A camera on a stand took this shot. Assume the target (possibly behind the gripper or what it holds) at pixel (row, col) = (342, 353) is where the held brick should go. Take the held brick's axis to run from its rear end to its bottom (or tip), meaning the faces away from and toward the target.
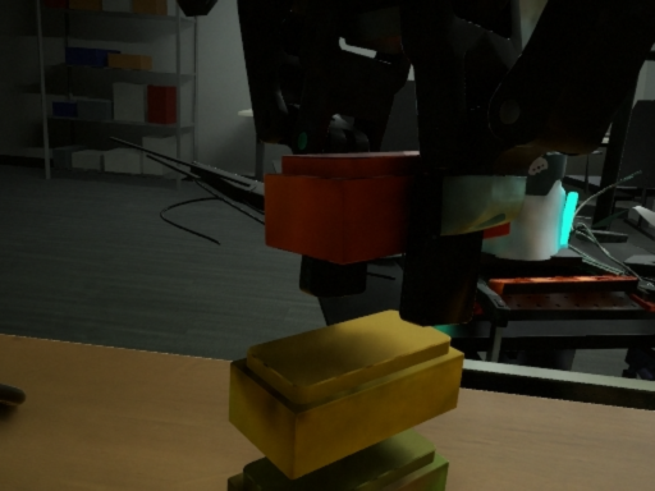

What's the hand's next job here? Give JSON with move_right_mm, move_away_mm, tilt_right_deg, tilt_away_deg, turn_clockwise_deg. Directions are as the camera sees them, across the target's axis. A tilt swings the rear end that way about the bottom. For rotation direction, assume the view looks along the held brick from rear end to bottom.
{"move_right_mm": -8.3, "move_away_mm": -1.6, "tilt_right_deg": 5, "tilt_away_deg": -5, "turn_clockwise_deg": 0}
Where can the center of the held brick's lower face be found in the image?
(392, 240)
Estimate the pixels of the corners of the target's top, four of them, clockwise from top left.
(241, 347), (393, 307), (456, 337), (298, 390)
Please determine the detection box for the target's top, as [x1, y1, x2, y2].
[241, 307, 456, 390]
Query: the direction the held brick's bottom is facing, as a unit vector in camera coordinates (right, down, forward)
[0.01, 0.98, 0.18]
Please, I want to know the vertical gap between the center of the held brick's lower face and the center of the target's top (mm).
31.2 mm
